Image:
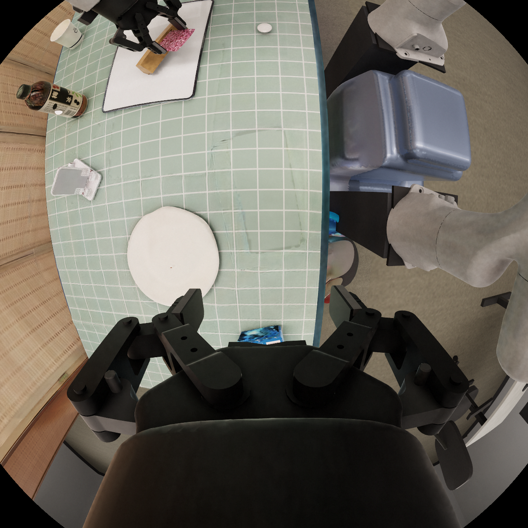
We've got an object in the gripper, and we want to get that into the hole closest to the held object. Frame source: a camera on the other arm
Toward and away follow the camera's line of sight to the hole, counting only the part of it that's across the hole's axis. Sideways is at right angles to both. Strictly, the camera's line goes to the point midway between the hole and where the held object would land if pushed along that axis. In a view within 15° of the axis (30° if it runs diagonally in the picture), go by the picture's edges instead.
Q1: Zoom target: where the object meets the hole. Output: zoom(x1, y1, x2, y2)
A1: zoom(110, 0, 210, 100)
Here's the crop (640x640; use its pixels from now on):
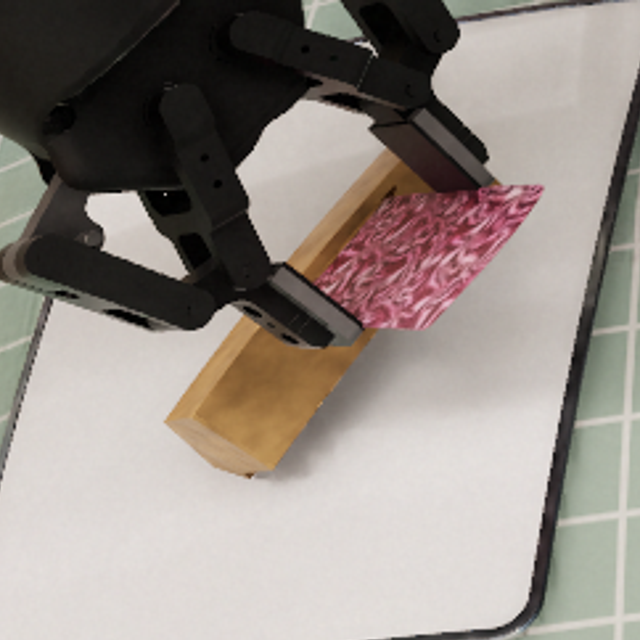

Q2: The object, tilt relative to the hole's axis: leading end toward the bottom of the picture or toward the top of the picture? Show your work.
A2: Leading end at (330, 261)
50 mm back along its center line: (418, 257)
If it were straight, that would be at (413, 241)
The difference has a component of 17.3 px toward the bottom of the picture
At about 3.01 px/mm, that's 17.3 / 3.01 = 5.7 mm
Its rear end leans asin(5.7 / 50) = 7° that way, so its leading end points toward the top of the picture
Answer: up

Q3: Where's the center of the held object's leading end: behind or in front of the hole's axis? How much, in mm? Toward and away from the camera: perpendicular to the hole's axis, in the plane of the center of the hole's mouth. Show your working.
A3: Leading end at (330, 261), hole at (343, 252)
Gap along the axis ≈ 2.9 mm
Pushed straight in, it lands at (326, 262)
Its miss has a component of 18.9 px toward the viewer
Scale that way ≈ 2.92 px/mm
Offset = 18.9 / 2.92 = 6.5 mm
Answer: in front, 6.5 mm

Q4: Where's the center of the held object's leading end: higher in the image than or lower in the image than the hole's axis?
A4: lower
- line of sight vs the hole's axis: 28°
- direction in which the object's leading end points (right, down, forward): [-0.77, -0.60, 0.22]
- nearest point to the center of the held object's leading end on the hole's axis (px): (348, 251)
